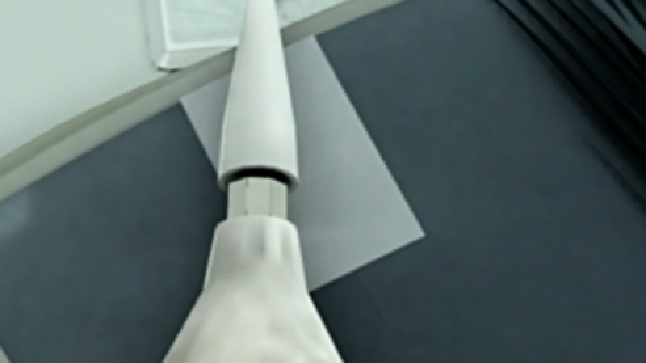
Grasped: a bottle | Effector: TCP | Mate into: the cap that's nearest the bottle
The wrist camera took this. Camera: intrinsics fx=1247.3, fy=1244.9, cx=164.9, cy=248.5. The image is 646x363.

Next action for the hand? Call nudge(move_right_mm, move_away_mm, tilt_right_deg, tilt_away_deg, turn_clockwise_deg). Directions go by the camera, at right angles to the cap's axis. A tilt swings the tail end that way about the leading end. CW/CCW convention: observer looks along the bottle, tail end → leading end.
nudge(0.1, 0.1, 0, -1, 0)
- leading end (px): (257, 189)
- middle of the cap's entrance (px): (258, 183)
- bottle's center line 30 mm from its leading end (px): (254, 335)
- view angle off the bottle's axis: 65°
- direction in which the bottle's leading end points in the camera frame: [0.05, -0.93, 0.38]
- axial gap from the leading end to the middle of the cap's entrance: 1 mm
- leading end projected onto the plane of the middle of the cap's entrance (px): (257, 183)
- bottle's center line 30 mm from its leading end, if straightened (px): (255, 335)
